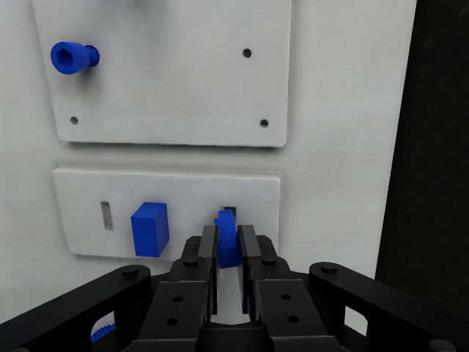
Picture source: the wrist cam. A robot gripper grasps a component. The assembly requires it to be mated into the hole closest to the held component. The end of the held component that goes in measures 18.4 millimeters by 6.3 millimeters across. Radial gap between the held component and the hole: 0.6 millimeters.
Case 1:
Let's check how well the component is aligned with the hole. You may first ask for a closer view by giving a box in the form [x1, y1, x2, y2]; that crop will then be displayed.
[170, 190, 270, 290]
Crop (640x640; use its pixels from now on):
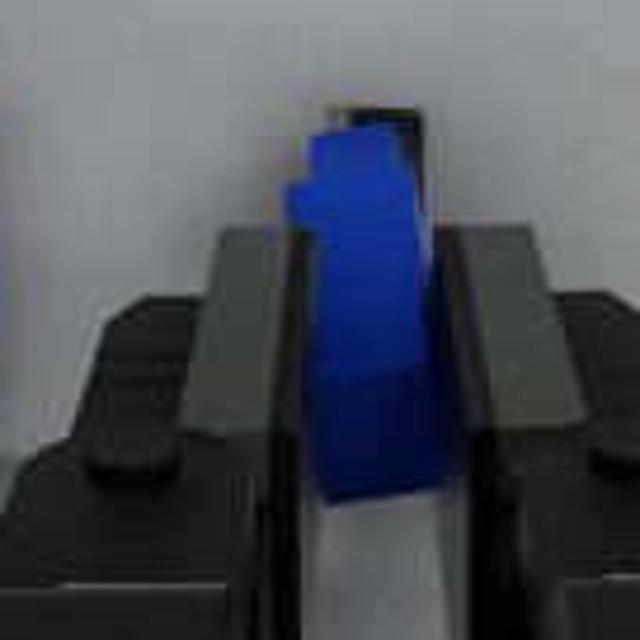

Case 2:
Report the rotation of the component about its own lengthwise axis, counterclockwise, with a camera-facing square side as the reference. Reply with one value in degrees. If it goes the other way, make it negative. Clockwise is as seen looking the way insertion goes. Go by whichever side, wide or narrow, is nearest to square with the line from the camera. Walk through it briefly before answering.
Across its leading end, its midline runs from (332, 240) to (413, 227)
Square to the camera, that would run from (331, 234) to (413, 233)
So it's rolled about 9° counterclockwise
Answer: 9

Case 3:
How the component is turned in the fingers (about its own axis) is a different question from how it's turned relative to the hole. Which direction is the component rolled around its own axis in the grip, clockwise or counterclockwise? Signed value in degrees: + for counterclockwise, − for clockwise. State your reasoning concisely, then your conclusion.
Across its leading end, its midline runs from (332, 240) to (413, 227)
Square in the fingers, that would run from (331, 234) to (413, 233)
So it's rolled about 10° counterclockwise
Answer: 10

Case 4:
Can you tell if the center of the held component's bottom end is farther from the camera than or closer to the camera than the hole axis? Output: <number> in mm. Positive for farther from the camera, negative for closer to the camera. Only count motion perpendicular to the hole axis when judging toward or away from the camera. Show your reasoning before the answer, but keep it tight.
Leading end at (372, 233), hole at (376, 221)
Gap along the axis ≈ 2.3 mm
Pushed straight in, it lands at (377, 219)
Its miss has a component of 2.4 px closer to the camera
Scale that way ≈ 11.26 px/mm
Offset = 2.4 / 11.26 = 0.2 mm
Answer: -0.2

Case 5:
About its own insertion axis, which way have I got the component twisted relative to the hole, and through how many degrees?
Counterclockwise, through 9 degrees.

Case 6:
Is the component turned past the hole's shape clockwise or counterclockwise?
counterclockwise

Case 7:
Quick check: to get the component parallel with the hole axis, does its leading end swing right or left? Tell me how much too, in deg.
9 deg right

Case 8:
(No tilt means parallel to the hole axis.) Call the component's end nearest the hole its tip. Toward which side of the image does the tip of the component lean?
Left

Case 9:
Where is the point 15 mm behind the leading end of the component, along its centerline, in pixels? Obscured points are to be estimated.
(374, 340)

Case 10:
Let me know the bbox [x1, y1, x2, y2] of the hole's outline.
[324, 105, 426, 333]

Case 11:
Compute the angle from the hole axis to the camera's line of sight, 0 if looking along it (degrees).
30

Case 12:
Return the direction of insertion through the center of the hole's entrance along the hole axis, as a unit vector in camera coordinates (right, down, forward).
[0.14, -0.35, 0.92]

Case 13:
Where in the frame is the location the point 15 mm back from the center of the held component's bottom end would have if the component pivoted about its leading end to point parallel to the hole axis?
(338, 337)

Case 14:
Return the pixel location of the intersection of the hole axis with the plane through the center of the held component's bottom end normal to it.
(371, 236)

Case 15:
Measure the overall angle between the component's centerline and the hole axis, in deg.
10

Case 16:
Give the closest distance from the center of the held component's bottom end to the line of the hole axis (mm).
0.2
